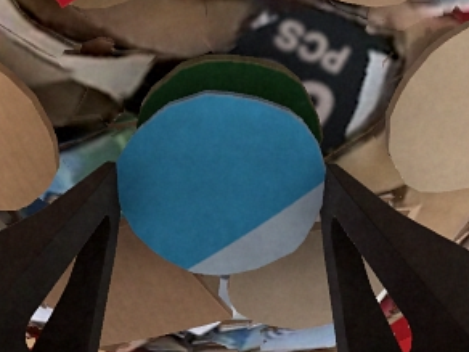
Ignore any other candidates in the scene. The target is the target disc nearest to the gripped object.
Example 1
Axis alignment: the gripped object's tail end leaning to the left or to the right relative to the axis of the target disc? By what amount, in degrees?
0 deg
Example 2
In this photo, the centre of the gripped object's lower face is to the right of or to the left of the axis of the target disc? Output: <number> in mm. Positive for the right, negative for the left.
-2.8
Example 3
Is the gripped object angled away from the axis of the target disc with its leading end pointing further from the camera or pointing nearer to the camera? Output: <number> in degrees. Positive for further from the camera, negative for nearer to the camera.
+12
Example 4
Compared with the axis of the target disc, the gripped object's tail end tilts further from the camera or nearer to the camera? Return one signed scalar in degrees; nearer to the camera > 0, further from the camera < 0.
+12
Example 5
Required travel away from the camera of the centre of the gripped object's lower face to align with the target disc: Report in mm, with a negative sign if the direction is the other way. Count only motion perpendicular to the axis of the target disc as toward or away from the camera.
-9.1
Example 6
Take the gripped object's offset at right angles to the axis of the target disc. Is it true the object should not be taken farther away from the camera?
Yes
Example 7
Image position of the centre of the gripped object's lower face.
(220, 187)
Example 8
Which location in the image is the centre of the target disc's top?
(229, 146)
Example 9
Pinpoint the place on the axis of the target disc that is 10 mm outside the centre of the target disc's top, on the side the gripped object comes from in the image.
(230, 167)
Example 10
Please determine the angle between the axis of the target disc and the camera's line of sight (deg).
34
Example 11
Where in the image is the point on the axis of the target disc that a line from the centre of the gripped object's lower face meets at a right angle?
(230, 160)
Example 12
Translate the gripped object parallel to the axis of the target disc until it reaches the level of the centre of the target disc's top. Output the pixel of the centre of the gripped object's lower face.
(220, 172)
